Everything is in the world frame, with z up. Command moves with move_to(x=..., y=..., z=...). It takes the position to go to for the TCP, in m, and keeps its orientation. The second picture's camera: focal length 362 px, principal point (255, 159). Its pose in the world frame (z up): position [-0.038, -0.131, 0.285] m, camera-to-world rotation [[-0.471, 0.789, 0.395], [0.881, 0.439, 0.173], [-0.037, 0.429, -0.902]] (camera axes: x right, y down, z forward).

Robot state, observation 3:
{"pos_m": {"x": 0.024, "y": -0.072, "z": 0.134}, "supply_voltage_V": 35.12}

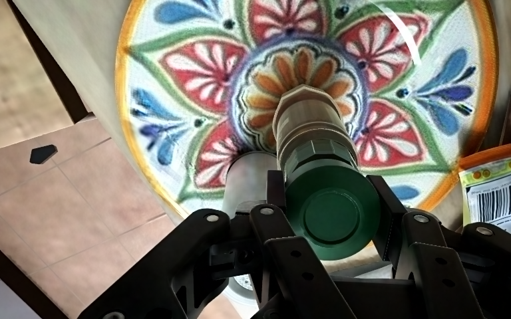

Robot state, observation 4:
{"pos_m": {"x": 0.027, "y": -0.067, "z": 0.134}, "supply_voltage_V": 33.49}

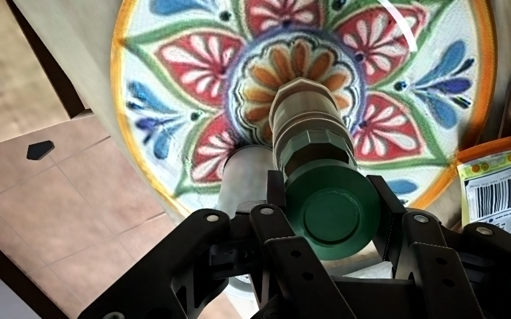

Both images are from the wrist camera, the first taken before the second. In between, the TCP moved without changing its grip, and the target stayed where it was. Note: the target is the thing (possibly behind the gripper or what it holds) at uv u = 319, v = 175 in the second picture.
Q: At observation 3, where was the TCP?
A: {"x": 0.024, "y": -0.072, "z": 0.134}
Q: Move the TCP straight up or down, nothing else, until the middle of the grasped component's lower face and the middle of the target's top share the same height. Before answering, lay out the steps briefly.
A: Now at {"x": 0.027, "y": -0.067, "z": 0.134}
Move by {"x": 0.000, "y": 0.000, "z": -0.007}
x: 0.027 + 0.000 = 0.027
y: -0.067 + 0.000 = -0.067
z: 0.134 - 0.007 = 0.127
=> move_to(x=0.027, y=-0.067, z=0.127)
